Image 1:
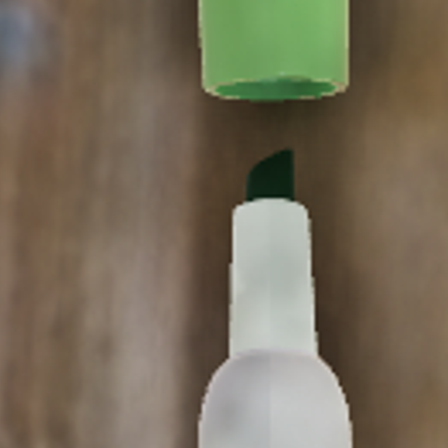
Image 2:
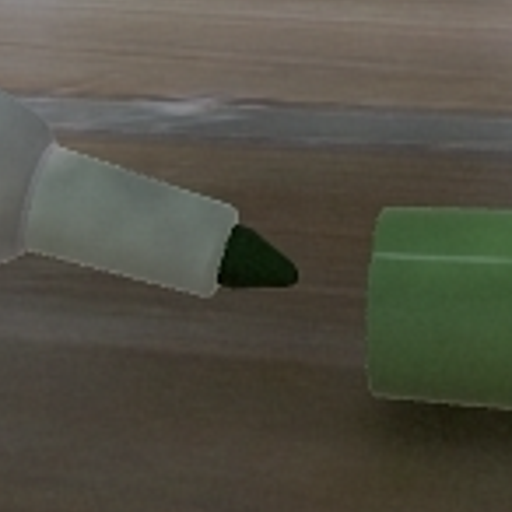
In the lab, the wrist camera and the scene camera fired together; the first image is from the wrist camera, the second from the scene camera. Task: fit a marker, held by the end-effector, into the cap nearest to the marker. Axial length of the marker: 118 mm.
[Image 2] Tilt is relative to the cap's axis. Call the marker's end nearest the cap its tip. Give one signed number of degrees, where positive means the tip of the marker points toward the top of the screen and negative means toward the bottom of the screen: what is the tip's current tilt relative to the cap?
-14
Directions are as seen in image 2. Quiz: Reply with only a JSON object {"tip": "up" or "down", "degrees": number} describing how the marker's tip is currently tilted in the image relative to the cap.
{"tip": "down", "degrees": 14}
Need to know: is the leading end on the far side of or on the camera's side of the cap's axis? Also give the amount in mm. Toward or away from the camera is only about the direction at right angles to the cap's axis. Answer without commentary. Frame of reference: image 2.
Camera's side, 1 mm
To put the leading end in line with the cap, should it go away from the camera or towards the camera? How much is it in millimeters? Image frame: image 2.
Away, 1 mm
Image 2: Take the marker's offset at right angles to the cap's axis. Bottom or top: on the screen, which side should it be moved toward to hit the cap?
bottom
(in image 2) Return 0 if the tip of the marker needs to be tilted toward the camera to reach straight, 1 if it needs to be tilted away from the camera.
0
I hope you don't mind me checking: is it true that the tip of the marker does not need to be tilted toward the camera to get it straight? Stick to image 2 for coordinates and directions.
No
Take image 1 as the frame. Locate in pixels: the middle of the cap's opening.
(275, 89)
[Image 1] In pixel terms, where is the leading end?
(277, 149)
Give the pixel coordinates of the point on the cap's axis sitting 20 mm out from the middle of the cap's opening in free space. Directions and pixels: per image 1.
(280, 277)
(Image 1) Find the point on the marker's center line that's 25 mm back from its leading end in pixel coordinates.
(282, 377)
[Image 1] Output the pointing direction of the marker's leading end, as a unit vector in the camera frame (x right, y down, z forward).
[-0.02, -0.99, 0.10]
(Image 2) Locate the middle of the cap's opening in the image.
(378, 302)
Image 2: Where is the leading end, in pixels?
(299, 277)
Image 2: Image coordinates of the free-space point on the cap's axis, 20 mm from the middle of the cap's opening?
(142, 289)
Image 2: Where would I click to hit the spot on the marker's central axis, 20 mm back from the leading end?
(73, 209)
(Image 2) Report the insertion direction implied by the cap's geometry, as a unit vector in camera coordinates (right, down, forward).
[0.97, 0.06, -0.25]
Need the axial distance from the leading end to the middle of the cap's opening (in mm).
7 mm
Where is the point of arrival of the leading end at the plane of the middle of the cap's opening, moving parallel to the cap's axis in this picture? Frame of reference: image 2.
(379, 282)
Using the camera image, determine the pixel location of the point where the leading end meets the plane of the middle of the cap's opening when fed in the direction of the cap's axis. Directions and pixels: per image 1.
(276, 86)
